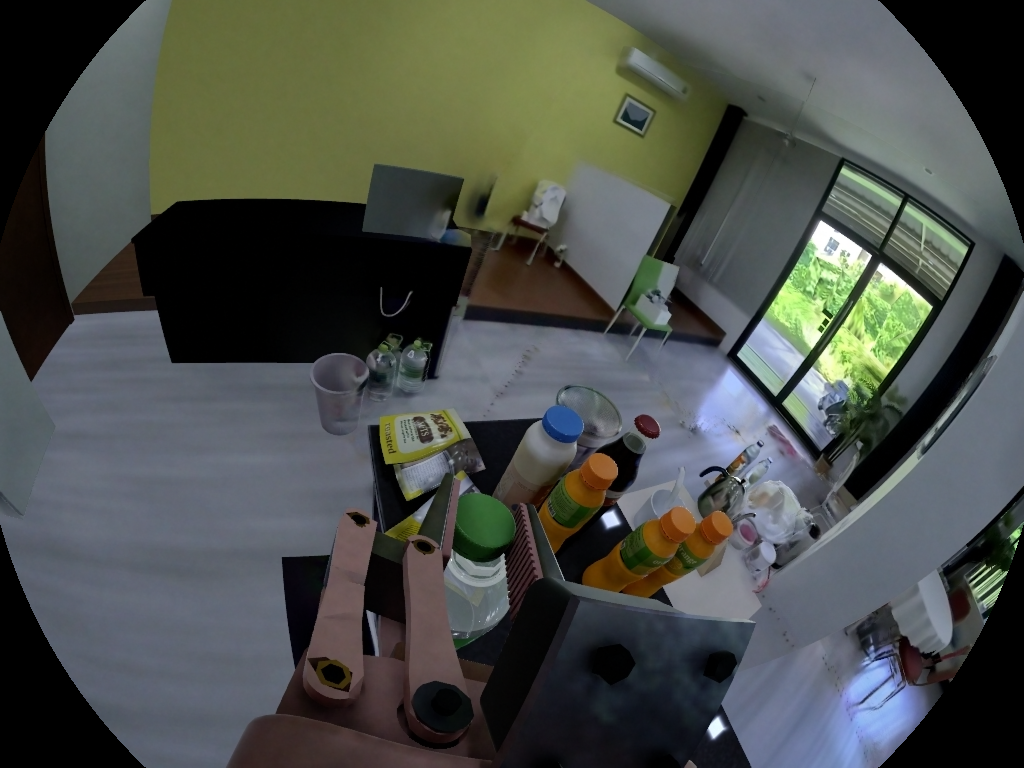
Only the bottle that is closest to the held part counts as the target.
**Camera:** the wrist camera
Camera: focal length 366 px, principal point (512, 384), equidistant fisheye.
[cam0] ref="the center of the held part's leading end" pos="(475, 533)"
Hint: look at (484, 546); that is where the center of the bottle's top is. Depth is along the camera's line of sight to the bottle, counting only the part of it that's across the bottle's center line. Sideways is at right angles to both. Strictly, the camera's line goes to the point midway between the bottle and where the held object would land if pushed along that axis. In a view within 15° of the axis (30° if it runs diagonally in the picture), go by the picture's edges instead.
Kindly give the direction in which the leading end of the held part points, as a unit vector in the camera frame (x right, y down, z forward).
[-0.41, 0.80, 0.44]
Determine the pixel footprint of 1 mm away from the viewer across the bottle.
2.0
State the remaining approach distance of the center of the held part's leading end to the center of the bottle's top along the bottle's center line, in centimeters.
0.53 cm
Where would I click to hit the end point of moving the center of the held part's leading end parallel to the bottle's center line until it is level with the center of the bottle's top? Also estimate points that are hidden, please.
(472, 538)
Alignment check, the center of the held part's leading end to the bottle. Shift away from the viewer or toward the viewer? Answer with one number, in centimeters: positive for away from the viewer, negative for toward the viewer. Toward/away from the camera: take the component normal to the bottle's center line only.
-0.04
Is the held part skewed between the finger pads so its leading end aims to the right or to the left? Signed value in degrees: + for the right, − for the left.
0
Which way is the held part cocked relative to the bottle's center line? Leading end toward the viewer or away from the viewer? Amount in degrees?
toward, 12 deg
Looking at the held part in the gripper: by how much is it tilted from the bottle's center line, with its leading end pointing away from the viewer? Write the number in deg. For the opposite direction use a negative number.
-12
